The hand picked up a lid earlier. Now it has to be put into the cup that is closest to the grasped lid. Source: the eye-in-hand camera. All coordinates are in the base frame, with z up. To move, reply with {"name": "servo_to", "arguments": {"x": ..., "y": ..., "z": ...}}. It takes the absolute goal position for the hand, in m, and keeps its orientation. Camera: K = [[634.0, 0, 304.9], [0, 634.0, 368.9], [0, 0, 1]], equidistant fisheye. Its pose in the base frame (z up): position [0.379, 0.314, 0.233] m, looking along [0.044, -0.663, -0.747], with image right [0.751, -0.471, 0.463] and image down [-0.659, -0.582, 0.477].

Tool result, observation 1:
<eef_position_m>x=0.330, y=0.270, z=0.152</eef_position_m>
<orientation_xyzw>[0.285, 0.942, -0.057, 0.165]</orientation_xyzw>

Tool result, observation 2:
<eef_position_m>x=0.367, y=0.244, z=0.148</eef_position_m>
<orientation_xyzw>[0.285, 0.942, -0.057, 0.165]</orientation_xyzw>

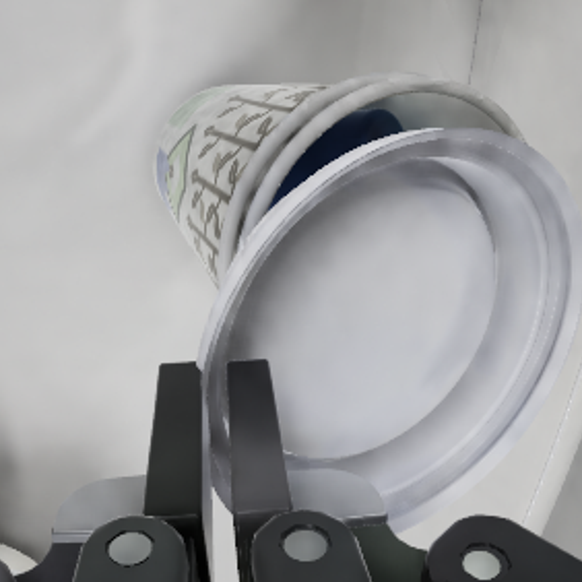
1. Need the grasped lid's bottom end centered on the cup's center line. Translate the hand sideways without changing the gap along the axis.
{"name": "servo_to", "arguments": {"x": 0.386, "y": 0.237, "z": 0.148}}
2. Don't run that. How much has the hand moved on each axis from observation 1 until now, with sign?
x=0.037, y=-0.026, z=-0.004
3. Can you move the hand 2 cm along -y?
{"name": "servo_to", "arguments": {"x": 0.367, "y": 0.224, "z": 0.148}}
